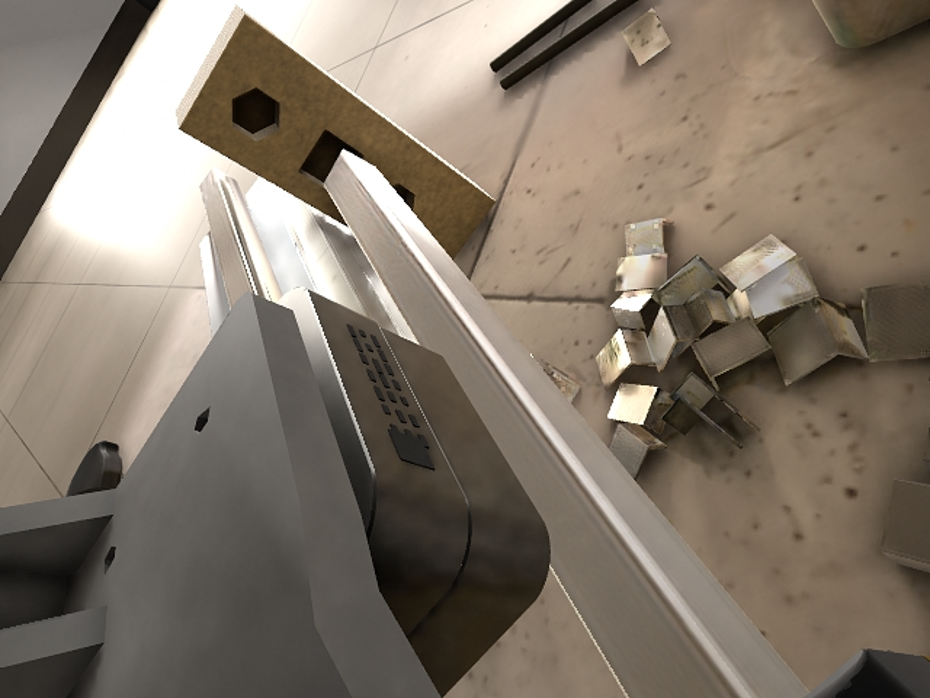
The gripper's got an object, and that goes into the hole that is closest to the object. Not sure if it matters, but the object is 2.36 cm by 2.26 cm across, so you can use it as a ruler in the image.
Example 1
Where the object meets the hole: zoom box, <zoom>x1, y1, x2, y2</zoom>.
<zoom>260, 90, 410, 240</zoom>
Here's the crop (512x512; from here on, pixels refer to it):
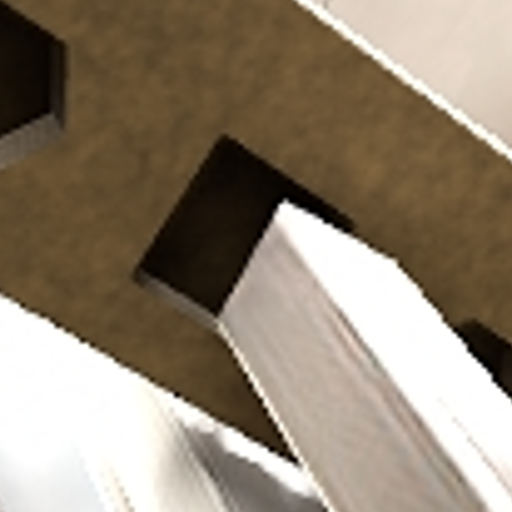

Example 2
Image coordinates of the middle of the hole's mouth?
(245, 251)

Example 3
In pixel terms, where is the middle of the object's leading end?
(307, 293)

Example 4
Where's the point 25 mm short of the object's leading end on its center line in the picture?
(343, 345)

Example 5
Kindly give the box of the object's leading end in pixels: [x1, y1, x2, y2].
[215, 199, 398, 382]

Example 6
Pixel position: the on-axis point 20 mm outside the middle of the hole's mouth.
(274, 290)

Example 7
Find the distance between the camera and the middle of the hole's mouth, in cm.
38.3 cm

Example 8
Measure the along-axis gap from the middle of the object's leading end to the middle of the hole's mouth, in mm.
6.9

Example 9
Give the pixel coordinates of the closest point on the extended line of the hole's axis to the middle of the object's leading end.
(254, 264)

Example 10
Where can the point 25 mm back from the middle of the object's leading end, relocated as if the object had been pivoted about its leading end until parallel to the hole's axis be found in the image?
(347, 345)

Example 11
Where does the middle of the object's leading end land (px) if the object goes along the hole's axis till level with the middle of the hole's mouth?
(297, 280)

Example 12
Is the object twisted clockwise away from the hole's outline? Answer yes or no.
No

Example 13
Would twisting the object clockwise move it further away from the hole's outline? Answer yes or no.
No

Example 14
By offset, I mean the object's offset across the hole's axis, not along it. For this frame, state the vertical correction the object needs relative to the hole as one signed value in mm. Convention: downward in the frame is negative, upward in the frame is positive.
+6.3 mm
